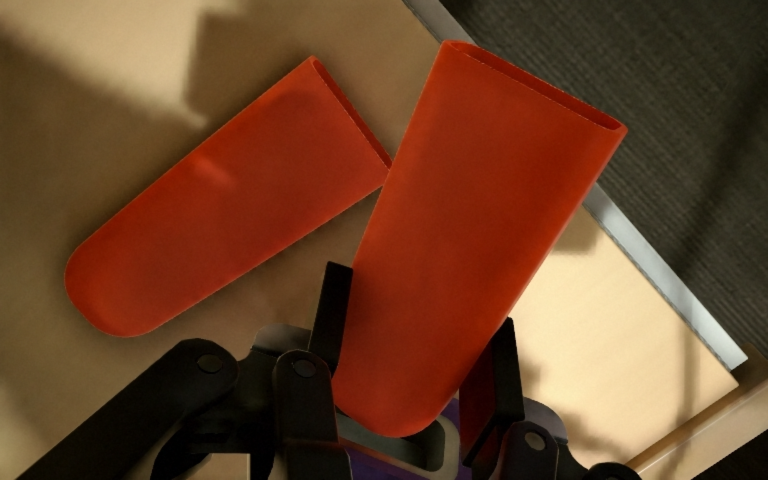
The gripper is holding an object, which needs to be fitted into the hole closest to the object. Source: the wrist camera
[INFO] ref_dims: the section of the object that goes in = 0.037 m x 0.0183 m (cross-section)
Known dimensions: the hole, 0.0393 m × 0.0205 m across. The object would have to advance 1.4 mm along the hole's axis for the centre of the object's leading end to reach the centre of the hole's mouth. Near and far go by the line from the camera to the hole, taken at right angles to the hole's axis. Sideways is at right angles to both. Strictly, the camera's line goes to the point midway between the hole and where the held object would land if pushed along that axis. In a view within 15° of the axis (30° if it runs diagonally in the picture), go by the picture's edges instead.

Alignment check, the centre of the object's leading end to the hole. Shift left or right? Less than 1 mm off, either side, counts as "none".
Right
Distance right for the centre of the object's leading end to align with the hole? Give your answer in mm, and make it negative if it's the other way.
6.4
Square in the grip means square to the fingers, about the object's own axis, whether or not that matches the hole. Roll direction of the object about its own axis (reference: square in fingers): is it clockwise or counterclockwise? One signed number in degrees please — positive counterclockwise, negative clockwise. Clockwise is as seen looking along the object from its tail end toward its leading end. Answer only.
-27
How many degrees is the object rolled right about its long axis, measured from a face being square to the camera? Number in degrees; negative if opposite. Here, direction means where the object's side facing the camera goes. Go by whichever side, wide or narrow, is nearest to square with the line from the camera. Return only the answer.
-12
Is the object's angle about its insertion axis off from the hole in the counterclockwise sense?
No.
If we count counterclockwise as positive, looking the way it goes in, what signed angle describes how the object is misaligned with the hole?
-24°
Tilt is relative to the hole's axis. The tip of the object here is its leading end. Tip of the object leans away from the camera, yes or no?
No
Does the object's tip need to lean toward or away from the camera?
It needs to lean away from the camera.
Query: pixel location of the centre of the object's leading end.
[365, 410]
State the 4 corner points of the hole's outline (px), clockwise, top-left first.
[326, 374], [446, 423], [442, 477], [312, 425]
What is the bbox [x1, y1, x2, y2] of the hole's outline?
[312, 374, 446, 477]
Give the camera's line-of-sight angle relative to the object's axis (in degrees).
53°
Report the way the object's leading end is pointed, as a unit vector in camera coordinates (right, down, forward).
[-0.39, 0.82, 0.42]
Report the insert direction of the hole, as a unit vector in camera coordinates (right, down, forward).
[-0.39, 0.76, 0.53]
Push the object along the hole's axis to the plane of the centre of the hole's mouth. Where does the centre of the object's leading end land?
[363, 413]
